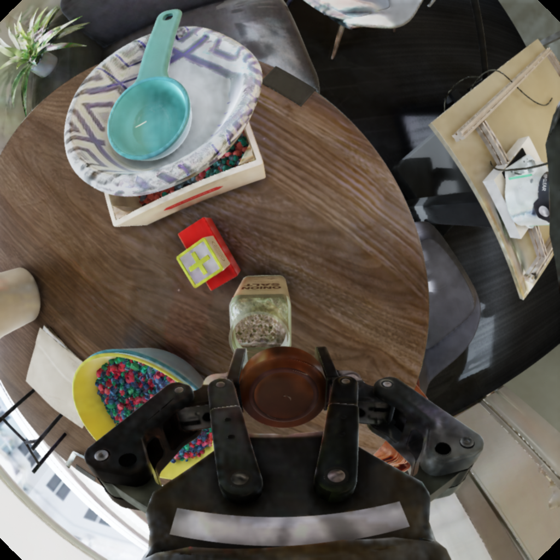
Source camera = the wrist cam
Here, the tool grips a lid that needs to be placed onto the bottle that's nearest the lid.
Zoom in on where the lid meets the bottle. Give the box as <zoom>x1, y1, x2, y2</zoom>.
<zoom>170, 250, 350, 430</zoom>
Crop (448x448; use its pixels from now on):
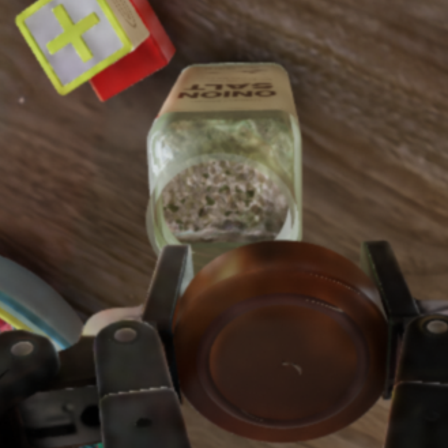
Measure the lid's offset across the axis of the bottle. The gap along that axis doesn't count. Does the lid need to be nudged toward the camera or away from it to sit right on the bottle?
Toward it
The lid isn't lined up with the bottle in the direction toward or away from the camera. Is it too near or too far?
Too far
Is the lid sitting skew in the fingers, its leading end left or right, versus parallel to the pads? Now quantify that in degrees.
0 deg
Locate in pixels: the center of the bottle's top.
(221, 225)
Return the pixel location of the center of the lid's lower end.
(281, 332)
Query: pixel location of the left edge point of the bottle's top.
(145, 222)
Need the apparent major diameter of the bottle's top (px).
153
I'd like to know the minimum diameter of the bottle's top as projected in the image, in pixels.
137
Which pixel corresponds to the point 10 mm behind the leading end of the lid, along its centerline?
(283, 359)
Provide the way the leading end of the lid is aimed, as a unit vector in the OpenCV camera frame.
[-0.02, -0.20, 0.98]
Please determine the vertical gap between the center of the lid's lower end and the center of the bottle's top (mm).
32
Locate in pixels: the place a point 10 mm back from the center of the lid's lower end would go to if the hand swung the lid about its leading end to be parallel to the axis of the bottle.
(283, 360)
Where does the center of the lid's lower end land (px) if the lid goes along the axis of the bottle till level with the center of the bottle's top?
(277, 262)
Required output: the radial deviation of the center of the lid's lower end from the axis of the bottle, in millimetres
18
